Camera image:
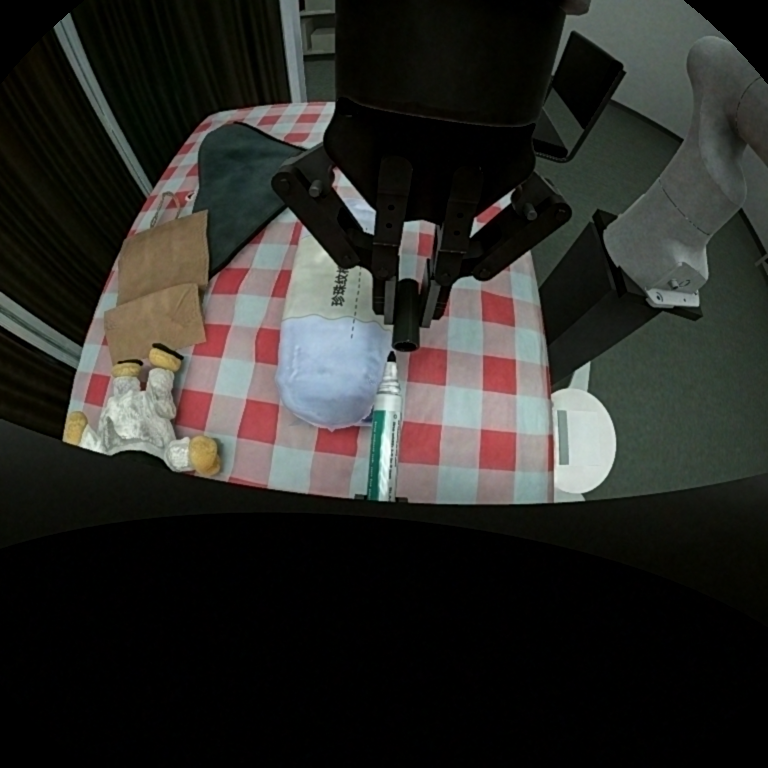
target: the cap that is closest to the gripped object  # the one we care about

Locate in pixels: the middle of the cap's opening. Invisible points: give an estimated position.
(405, 346)

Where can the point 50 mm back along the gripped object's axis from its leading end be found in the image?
(385, 438)

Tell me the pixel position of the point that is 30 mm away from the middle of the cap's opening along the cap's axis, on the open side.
(403, 397)

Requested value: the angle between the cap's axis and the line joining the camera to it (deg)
66°

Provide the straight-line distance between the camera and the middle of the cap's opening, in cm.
19.2 cm

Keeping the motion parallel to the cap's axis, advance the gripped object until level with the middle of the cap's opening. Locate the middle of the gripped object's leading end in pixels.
(392, 347)

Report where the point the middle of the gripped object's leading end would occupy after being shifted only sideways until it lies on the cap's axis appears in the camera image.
(405, 350)

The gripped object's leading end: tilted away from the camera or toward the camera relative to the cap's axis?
Toward

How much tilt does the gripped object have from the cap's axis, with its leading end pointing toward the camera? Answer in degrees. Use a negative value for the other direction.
5

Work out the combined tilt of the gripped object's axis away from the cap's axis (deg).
5°
